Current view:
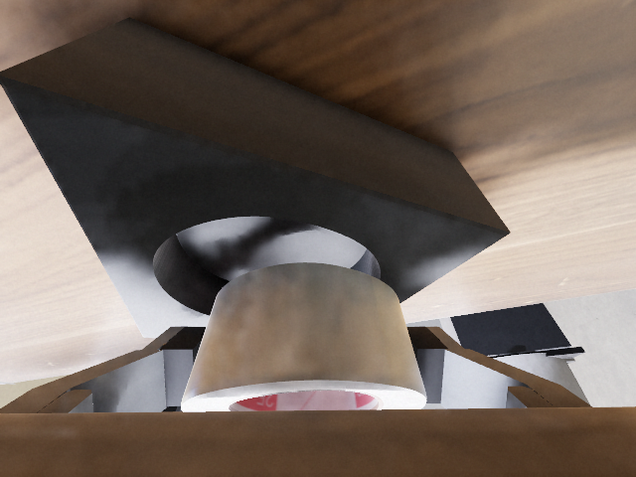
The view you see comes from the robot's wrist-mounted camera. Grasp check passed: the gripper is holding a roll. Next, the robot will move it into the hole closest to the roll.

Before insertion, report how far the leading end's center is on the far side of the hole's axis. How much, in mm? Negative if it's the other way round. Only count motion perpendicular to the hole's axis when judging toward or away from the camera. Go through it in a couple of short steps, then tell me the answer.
Leading end at (307, 318), hole at (273, 289)
Gap along the axis ≈ 4.3 mm
Pushed straight in, it lands at (307, 307)
Its miss has a component of 17.8 px away from the camera
Scale that way ≈ 1.18 px/mm
Offset = 17.8 / 1.18 = 15.1 mm
Answer: 15.1

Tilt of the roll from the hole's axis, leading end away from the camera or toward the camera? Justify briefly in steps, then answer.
Leading end at (307, 318)
20 mm back along its center line: (307, 378)
If it were straight, that would be at (308, 380)
The difference has a component of 1.3 px toward the camera
At about 0.54 px/mm, that's 1.3 / 0.54 = 2.4 mm
Its tail end leans asin(2.4 / 20) = 7° that way, so its leading end points away from the camera
Answer: away

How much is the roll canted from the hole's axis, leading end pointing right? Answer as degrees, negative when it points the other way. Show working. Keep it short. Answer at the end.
Leading end at (307, 318)
20 mm back along its center line: (307, 378)
If it were straight, that would be at (308, 380)
The difference has a component of 1.7 px left
At about 3.14 px/mm, that's 1.7 / 3.14 = 0.5 mm
Its tail end leans asin(0.5 / 20) = 1° that way, so its leading end points right
Answer: 1

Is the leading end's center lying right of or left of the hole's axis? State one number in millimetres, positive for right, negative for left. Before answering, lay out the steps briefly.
Leading end at (307, 318), hole at (273, 289)
Gap along the axis ≈ 4.3 mm
Pushed straight in, it lands at (307, 307)
Its miss has a component of 34.0 px right
Scale that way ≈ 2.8 px/mm
Offset = 34.0 / 2.8 = 12.1 mm
Answer: 12.1

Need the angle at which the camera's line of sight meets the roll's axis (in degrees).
63

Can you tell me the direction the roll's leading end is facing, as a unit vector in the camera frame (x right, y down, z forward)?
[-0.02, -0.70, 0.71]

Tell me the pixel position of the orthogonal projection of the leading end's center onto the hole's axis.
(272, 302)
